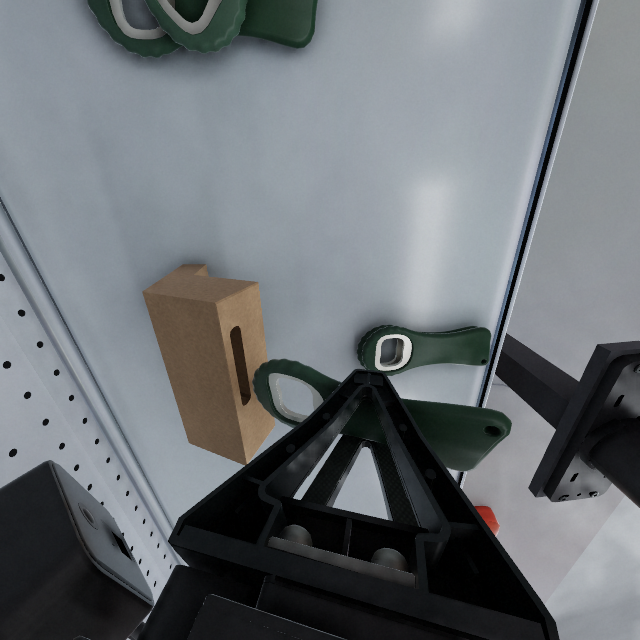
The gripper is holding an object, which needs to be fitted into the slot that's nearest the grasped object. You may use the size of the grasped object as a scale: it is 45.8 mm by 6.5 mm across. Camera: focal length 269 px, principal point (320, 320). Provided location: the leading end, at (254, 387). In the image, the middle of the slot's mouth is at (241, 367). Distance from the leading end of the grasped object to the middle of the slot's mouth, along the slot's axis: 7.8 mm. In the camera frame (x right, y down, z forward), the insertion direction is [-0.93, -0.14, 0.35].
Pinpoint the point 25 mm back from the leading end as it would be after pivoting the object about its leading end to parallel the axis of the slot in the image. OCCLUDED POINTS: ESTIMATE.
(297, 399)
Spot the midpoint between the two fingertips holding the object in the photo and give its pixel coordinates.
(366, 403)
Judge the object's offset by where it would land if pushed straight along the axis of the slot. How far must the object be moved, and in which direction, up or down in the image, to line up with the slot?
8 mm up
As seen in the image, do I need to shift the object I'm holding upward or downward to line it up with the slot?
upward
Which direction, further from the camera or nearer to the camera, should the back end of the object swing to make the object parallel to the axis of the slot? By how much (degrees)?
1 degree further
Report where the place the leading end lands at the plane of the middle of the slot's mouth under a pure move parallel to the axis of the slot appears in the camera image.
(242, 384)
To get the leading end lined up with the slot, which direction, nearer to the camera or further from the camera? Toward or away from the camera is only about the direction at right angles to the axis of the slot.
nearer
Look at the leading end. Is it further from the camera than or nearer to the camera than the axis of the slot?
further
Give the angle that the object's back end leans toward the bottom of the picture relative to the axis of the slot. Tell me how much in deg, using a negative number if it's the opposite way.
-2
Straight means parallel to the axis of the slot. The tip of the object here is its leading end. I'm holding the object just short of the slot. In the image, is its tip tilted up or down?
Down
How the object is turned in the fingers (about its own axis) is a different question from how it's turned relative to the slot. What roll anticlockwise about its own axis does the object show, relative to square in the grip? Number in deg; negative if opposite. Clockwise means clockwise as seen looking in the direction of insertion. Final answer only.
0
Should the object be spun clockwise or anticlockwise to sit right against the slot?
clockwise
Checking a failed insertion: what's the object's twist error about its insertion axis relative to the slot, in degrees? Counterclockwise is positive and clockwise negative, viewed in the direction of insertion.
8°
